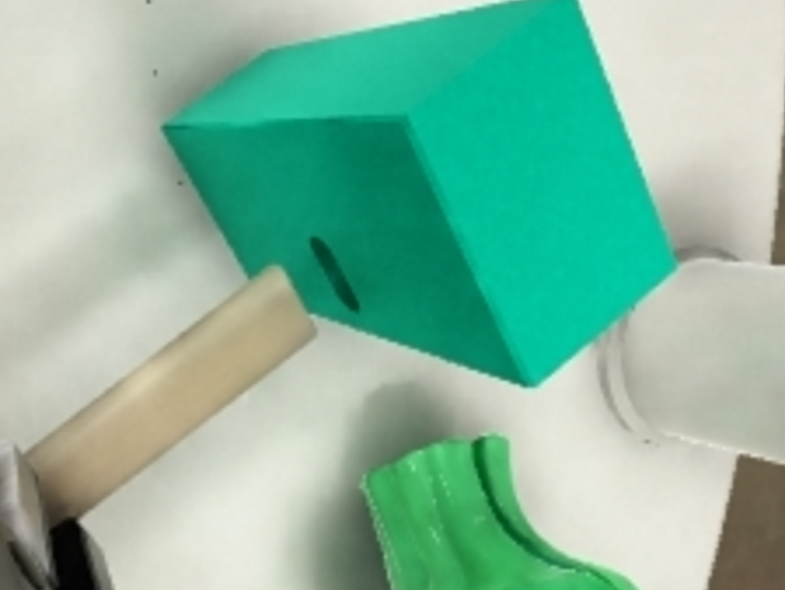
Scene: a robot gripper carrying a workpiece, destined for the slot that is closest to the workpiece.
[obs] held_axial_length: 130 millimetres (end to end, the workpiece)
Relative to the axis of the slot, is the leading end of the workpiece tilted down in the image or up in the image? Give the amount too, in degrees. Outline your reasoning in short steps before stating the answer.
Leading end at (297, 298)
30 mm back along its center line: (143, 418)
If it were straight, that would be at (143, 418)
The difference has a component of 0.2 px up in the image
At about 6.82 px/mm, that's 0.2 / 6.82 = 0.0 mm
Its rear end leans asin(0.0 / 30) = 0° that way
Final answer: 0°
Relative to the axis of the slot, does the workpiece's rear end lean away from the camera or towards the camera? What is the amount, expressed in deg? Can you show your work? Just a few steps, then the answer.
If it were straight, the workpiece would be seen about 71° from end-on
It's seen about 71° from end-on
Its rear end leans 71 - 71 = 0°
Final answer: 0°
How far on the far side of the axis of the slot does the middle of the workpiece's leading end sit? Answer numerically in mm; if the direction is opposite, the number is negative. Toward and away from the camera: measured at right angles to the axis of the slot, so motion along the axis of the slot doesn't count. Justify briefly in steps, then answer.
Leading end at (297, 298), slot at (334, 275)
Gap along the axis ≈ 6.8 mm
Pushed straight in, it lands at (331, 272)
Its miss has a component of 0.9 px away from the camera
Scale that way ≈ 2.51 px/mm
Offset = 0.9 / 2.51 = 0.4 mm
Final answer: 0.4
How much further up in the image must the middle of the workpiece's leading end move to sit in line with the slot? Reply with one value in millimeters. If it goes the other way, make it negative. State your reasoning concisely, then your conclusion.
Leading end at (297, 298), slot at (334, 275)
Gap along the axis ≈ 6.8 mm
Pushed straight in, it lands at (331, 272)
Its miss has a component of 4.2 px up in the image
Scale that way ≈ 6.56 px/mm
Offset = 4.2 / 6.56 = 0.6 mm
Final answer: -0.6
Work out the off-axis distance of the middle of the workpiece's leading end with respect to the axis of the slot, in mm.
0.7
